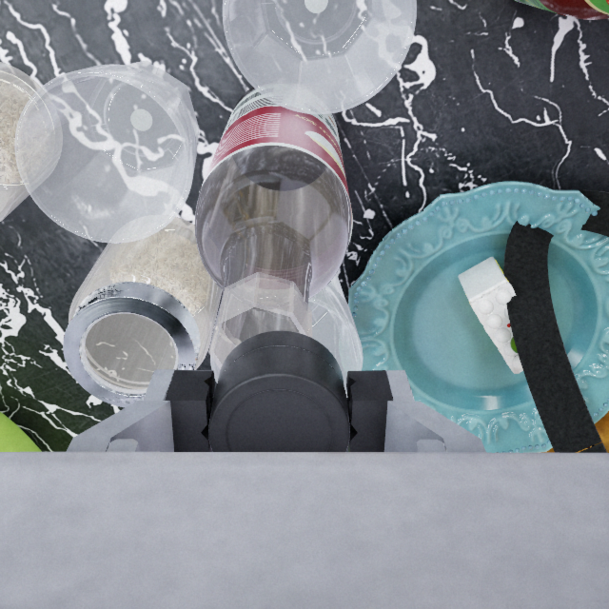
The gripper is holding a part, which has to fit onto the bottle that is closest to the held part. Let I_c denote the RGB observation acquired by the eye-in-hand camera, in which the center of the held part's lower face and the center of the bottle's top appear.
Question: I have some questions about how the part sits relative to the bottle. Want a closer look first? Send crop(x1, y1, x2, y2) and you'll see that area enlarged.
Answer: crop(180, 210, 410, 440)
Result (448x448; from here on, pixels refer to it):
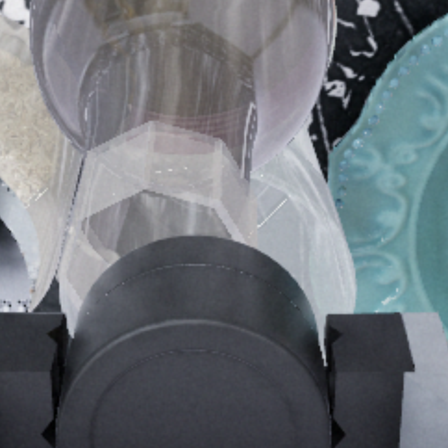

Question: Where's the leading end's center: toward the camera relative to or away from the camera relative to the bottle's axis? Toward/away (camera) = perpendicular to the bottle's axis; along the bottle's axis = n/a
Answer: Away

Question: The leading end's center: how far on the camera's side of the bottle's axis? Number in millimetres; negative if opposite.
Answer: -2.3

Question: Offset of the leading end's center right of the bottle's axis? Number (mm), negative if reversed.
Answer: 6.4

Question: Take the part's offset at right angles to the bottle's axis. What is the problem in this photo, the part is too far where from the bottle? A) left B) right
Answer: B

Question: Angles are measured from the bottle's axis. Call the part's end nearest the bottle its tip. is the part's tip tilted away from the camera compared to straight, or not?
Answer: yes

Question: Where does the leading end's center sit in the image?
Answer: [196, 343]

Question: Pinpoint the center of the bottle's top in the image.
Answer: [156, 269]

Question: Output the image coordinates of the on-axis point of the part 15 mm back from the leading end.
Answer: [194, 403]

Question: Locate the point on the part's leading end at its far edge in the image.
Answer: [187, 445]

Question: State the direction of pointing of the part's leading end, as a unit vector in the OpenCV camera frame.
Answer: [-0.02, -0.40, 0.92]

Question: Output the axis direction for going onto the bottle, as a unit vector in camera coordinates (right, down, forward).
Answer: [0.00, -0.47, 0.88]

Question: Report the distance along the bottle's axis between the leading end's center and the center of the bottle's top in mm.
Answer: 14.4 mm

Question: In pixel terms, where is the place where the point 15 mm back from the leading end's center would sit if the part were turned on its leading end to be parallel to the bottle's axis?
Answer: [193, 411]

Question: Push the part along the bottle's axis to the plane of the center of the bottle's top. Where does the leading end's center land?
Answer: [199, 286]

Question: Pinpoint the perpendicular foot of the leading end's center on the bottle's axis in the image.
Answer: [150, 325]
